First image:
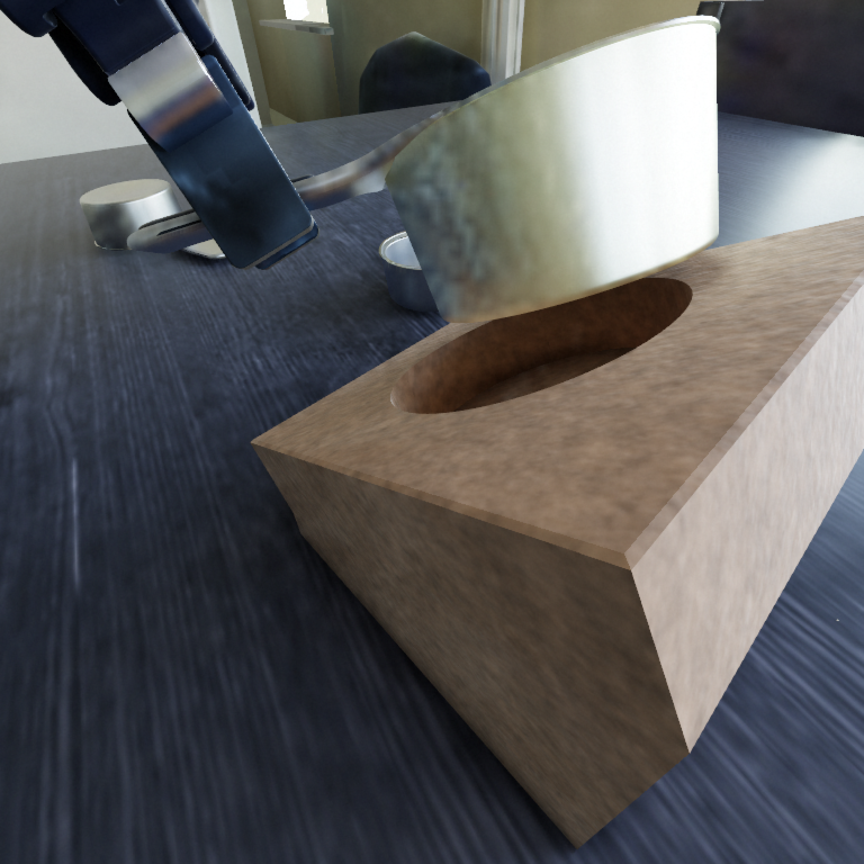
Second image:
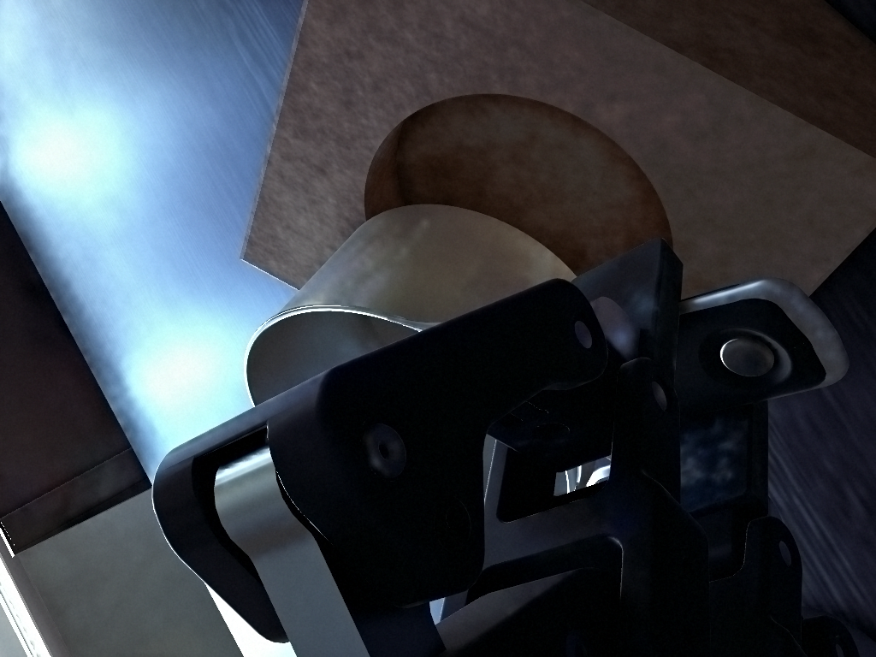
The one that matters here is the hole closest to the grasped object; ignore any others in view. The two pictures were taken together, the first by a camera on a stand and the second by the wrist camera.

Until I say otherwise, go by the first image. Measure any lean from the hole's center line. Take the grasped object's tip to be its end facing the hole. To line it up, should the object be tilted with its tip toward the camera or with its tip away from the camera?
Tilt it 3° with its tip away from the camera.
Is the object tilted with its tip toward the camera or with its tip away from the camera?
It's tilted 3° with its tip toward the camera.
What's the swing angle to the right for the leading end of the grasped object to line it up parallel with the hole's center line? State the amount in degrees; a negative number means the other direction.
4
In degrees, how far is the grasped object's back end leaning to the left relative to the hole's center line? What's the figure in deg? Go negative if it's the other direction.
-4
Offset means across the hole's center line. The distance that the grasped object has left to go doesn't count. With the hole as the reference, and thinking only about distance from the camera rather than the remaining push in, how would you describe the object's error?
Further from the camera than the target
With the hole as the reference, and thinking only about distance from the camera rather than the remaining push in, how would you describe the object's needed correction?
Closer to the camera
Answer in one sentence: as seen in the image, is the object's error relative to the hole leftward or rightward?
Its error is rightward.
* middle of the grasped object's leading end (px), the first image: (567, 279)
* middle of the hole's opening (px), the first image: (526, 339)
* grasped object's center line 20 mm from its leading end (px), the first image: (552, 209)
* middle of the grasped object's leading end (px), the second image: (470, 317)
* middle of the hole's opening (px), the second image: (510, 241)
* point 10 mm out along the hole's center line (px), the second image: (499, 263)
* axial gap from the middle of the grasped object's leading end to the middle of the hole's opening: 7.9 mm
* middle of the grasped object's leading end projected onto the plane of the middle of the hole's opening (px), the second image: (479, 300)
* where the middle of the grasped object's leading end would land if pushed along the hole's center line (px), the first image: (575, 305)
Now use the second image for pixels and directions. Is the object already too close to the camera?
No
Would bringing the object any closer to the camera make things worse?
No
